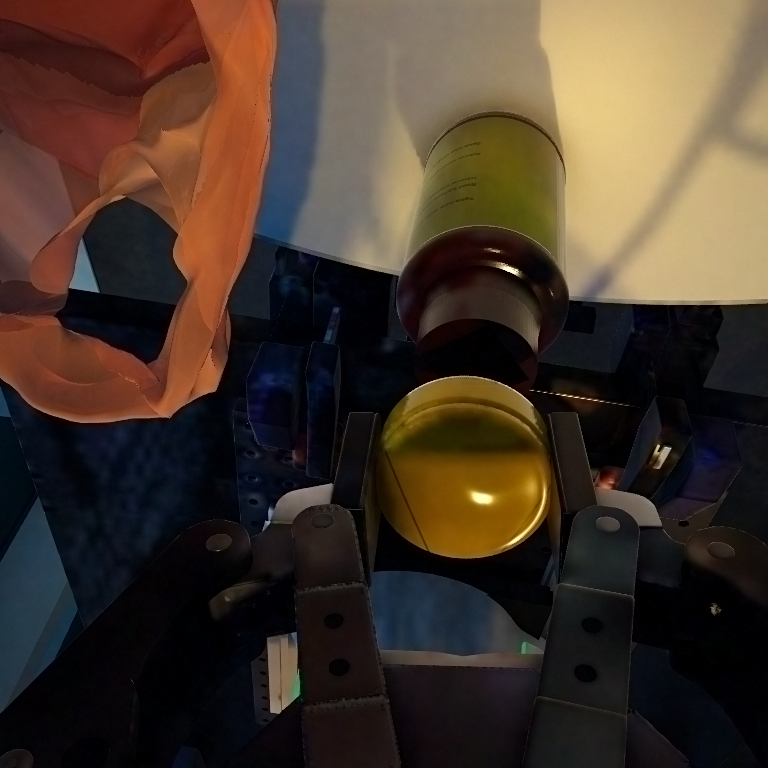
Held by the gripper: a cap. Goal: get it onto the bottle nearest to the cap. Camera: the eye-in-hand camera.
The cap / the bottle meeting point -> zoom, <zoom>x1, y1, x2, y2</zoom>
<zoom>370, 280, 660, 570</zoom>
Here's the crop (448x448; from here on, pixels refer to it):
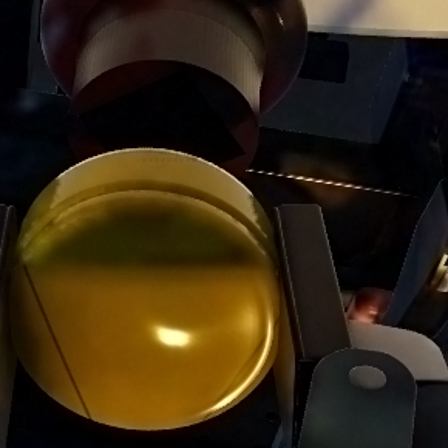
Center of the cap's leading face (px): (145, 264)
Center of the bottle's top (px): (161, 134)
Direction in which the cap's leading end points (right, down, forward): [0.10, -0.46, 0.88]
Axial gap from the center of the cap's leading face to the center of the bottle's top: 30.7 mm
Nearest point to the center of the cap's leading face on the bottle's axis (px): (147, 267)
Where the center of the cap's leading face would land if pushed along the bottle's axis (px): (159, 131)

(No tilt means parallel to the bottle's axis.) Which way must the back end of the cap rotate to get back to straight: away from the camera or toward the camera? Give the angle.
Away from the camera, 16°

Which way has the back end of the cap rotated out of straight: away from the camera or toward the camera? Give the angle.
Toward the camera, 16°

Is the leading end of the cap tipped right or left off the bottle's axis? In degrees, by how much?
Left, 2 degrees

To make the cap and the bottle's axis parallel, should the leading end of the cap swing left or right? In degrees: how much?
Right, 2 degrees
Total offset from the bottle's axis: 0.7 mm
